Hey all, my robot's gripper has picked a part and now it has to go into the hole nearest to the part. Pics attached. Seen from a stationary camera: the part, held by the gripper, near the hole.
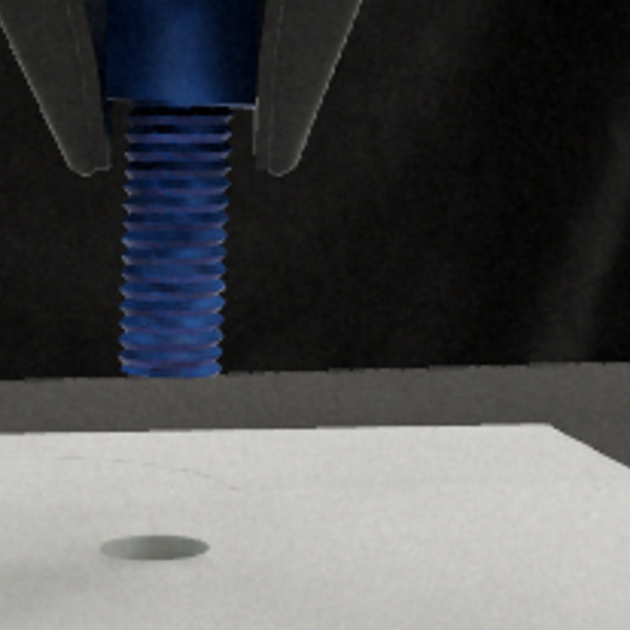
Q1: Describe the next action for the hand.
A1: Tilt the part's upper end 3° left, pivoting on its leading end. Shift the part 1.3 mm left and 4.6 mm away from the camera. Then slide it straight in.
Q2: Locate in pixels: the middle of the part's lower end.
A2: [169, 370]
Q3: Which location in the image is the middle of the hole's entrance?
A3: [154, 546]
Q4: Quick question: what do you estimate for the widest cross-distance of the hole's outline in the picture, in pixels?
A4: 109
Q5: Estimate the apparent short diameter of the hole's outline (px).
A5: 26
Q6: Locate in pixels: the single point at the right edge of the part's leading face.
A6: [222, 372]
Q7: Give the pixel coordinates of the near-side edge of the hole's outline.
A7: [153, 559]
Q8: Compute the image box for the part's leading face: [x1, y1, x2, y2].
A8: [116, 362, 222, 378]
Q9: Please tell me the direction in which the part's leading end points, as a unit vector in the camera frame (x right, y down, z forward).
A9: [-0.05, 0.97, 0.25]
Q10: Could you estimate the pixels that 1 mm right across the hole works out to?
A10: 12.1
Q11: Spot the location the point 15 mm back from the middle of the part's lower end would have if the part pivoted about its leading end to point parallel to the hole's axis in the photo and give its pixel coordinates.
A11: [168, 173]
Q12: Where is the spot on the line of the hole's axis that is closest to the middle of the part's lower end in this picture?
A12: [152, 362]
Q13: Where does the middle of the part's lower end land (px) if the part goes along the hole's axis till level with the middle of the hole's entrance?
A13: [170, 559]
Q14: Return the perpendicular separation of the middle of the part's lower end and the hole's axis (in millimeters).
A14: 4.8
